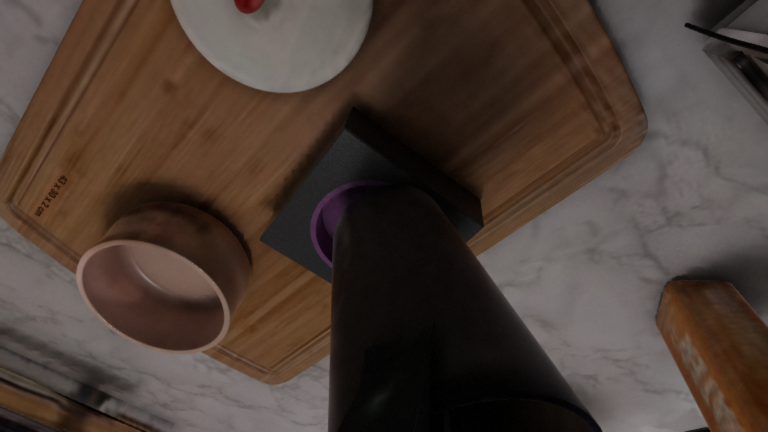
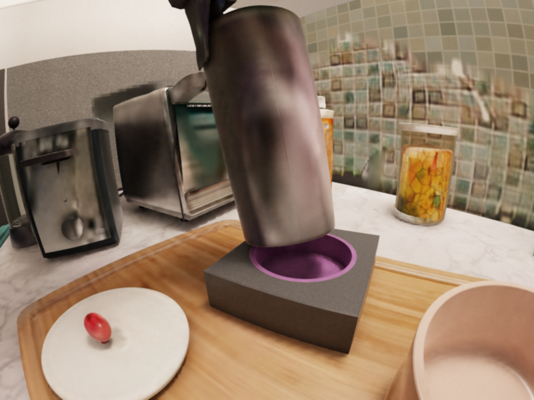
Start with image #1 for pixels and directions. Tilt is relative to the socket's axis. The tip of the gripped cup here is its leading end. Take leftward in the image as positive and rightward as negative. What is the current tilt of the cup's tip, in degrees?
12°
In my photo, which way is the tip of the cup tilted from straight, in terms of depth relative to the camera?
Away from the camera
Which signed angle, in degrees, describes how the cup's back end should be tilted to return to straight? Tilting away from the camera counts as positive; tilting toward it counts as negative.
+9°
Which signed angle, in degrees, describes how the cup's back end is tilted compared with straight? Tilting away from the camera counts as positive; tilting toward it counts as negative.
-9°
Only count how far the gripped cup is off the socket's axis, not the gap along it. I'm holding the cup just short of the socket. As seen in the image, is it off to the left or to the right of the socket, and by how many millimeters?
To the right, 12 mm
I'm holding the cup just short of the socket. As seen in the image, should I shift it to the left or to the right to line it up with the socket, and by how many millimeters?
To the left, 12 mm
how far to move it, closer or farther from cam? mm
farther, 9 mm
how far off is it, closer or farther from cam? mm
closer, 9 mm
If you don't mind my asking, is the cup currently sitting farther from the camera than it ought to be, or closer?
closer
